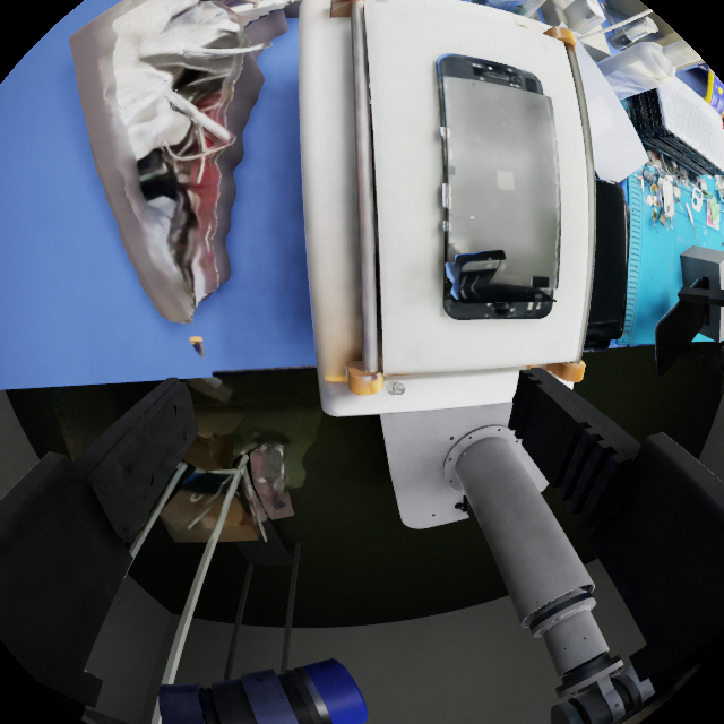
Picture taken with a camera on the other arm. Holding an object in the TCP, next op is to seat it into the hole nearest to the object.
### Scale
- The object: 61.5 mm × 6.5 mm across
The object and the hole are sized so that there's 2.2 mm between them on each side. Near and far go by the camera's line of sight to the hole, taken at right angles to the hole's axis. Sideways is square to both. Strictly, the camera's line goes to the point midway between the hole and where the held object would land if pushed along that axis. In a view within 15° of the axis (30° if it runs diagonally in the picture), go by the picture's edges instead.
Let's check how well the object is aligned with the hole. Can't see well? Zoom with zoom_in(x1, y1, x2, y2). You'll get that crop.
zoom_in(564, 200, 724, 360)
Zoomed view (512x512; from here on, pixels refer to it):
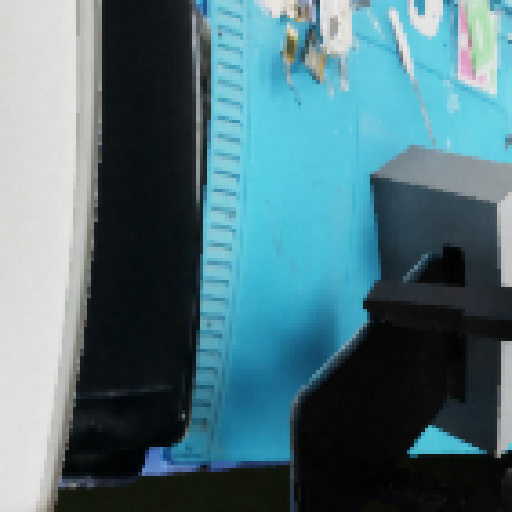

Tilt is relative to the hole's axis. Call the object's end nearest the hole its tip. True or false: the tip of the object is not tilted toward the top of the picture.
False

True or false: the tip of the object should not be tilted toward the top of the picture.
True

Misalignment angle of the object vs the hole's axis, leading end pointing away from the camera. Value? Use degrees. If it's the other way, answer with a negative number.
5

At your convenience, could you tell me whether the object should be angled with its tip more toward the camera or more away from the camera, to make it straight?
Toward

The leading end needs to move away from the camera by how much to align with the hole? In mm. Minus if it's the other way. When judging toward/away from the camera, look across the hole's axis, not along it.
14

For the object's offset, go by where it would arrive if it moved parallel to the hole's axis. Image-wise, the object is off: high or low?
High

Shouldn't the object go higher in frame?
No

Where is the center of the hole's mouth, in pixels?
(456,325)

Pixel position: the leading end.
(441,325)

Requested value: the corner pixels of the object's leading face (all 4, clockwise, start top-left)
(431,253), (444,256), (448,393), (436,389)

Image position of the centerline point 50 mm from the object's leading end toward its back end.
(394,383)

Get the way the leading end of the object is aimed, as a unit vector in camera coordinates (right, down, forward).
[0.87, -0.49, -0.02]

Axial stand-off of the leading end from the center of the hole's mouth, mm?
Hard to tell at this size: probably 10 to 59 mm. A closer look would settle it.

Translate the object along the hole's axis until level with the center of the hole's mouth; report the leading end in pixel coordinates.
(468,299)

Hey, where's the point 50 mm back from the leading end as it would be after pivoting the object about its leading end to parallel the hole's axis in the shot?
(380,380)
